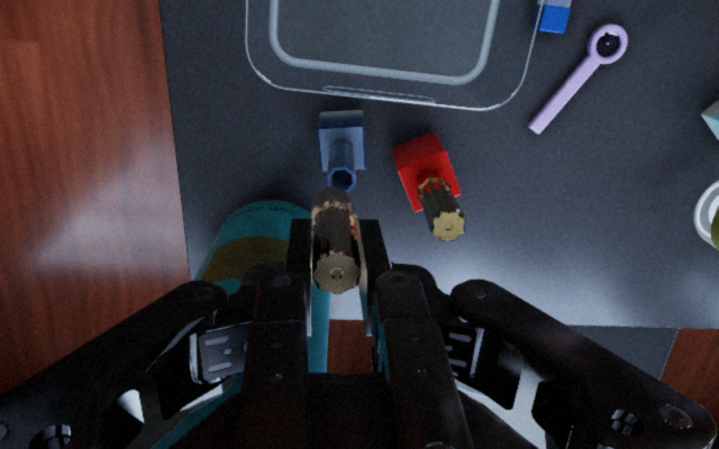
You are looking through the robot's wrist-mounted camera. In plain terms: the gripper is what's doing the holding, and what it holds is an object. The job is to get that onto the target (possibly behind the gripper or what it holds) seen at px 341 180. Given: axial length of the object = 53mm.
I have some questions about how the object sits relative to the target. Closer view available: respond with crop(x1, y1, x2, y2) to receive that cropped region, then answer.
crop(260, 140, 410, 290)
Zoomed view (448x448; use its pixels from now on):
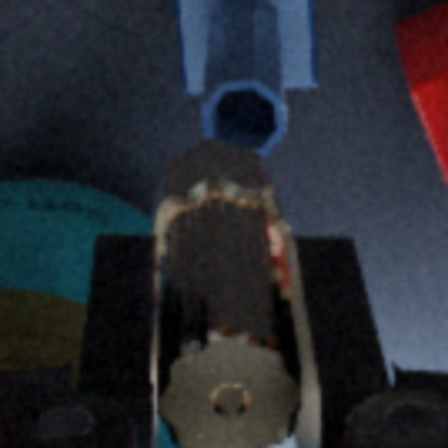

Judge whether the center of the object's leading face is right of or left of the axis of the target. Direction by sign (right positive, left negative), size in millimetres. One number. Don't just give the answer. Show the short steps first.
Leading end at [215, 195], target at [243, 120]
Gap along the axis ≈ 28.9 mm
Pushed straight on, it lands at [220, 122]
Its miss has a component of 22.7 px left
Scale that way ≈ 6.53 px/mm
Offset = 22.7 / 6.53 = 3.5 mm
Answer: -3.5

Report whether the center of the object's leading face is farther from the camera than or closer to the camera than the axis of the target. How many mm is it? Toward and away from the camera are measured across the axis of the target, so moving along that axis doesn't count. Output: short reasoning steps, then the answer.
Leading end at [215, 195], target at [243, 120]
Gap along the axis ≈ 28.9 mm
Pushed straight on, it lands at [220, 122]
Its miss has a component of 3.0 px farther from the camera
Scale that way ≈ 6.2 px/mm
Offset = 3.0 / 6.2 = 0.5 mm
Answer: Farther, 0.5 mm

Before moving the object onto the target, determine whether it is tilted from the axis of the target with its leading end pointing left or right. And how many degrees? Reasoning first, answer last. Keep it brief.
Leading end at [215, 195]
50 mm back along its center line: [229, 384]
If it were straight, that would be at [203, 381]
The difference has a component of 26.0 px right
At about 9.48 px/mm, that's 26.0 / 9.48 = 2.7 mm
Its rear end leans asin(2.7 / 50) = 3° that way, so its leading end points left
Answer: Left, 3 degrees
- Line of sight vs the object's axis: 23 degrees
